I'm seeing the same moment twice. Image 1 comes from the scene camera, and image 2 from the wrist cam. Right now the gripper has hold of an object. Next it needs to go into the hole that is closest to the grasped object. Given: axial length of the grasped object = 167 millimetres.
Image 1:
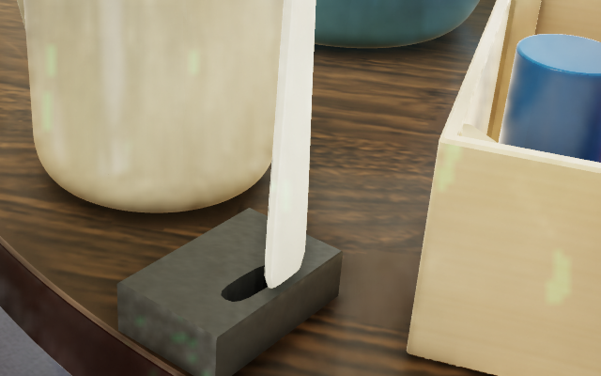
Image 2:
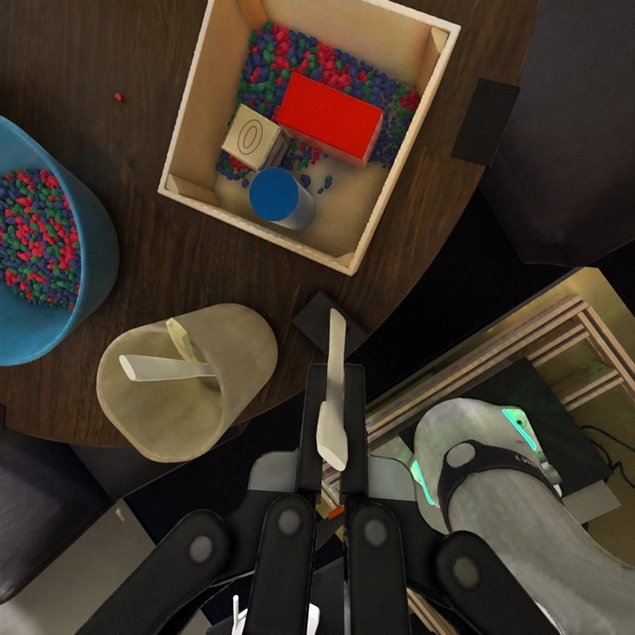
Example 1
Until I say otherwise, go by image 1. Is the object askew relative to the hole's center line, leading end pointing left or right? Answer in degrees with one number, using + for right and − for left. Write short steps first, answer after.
Leading end at (284, 276)
50 mm back along its center line: (293, 103)
If it were straight, that would be at (297, 93)
The difference has a component of 3.5 px left
At about 4.46 px/mm, that's 3.5 / 4.46 = 0.8 mm
Its tail end leans asin(0.8 / 50) = 1° that way, so its leading end points right
Final answer: 1
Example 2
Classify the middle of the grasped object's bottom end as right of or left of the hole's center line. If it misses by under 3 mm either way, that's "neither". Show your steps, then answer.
Leading end at (284, 276), hole at (252, 282)
Gap along the axis ≈ 1.8 mm
Pushed straight in, it lands at (283, 281)
Its miss has a component of 30.9 px right
Scale that way ≈ 3.98 px/mm
Offset = 30.9 / 3.98 = 7.8 mm
Final answer: Right
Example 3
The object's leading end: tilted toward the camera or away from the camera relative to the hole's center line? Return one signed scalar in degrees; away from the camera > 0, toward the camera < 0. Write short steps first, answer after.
Leading end at (284, 276)
50 mm back along its center line: (293, 103)
If it were straight, that would be at (297, 93)
The difference has a component of 8.8 px toward the camera
At about 1.84 px/mm, that's 8.8 / 1.84 = 4.8 mm
Its tail end leans asin(4.8 / 50) = 6° that way, so its leading end points away from the camera
Final answer: 6
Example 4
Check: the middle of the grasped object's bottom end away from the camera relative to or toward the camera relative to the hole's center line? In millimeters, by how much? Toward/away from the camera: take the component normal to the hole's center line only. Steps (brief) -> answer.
Image 1: leading end at (284, 276), hole at (252, 282)
Image 2: leading end at (338, 314), hole at (338, 324)
Let g be the gap along the axis, d the offset away from image 1's camera, and s the offset to the right in image 1
s ≈ 7.8 mm
In image 1 it looks 2.0 mm out along the axis: 0.82 g + 0.58 d - 0.01 s = 2.0
In image 2 it looks -3.5 mm across the axis (right is positive): -0.95 d - 0.32 s = -3.5
Solving: g = 1.8 mm, d = 1.1 mm
Final answer: Away, 1.1 mm
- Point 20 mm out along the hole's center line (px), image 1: (256, 214)
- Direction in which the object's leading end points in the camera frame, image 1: [-0.05, 0.82, 0.57]
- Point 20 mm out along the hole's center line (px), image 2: (335, 330)
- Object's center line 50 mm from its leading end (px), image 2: (337, 331)
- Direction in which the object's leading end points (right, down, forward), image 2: [0.07, -0.21, 0.97]
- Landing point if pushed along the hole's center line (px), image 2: (338, 314)
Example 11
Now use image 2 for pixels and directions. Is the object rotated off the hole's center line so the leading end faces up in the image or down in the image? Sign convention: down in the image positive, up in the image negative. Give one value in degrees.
-1
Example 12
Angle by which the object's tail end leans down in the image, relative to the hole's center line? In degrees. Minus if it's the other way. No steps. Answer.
1
